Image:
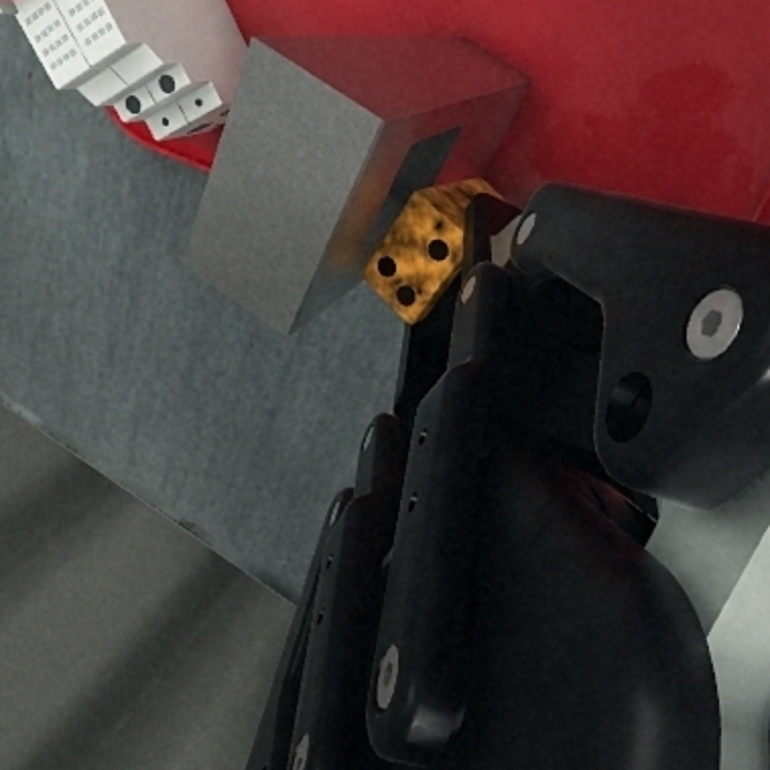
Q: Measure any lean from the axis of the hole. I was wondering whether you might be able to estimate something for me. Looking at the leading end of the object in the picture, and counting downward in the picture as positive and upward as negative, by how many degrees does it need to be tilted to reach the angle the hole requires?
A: +10°
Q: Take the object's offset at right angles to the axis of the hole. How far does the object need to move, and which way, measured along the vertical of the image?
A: 7.6 mm toward the top
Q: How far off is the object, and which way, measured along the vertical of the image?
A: 7.6 mm toward the bottom
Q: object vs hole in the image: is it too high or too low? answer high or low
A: low
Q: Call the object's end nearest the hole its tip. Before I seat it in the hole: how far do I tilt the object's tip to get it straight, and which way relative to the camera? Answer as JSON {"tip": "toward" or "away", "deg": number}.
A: {"tip": "toward", "deg": 7}
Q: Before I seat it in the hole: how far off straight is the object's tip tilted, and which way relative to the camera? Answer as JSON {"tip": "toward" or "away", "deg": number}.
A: {"tip": "away", "deg": 7}
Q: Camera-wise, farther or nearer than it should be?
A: Farther
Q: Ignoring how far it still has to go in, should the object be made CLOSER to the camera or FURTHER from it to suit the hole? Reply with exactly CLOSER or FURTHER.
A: CLOSER
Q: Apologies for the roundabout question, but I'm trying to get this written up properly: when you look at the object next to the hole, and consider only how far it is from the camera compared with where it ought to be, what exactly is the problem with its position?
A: It's too far from the camera
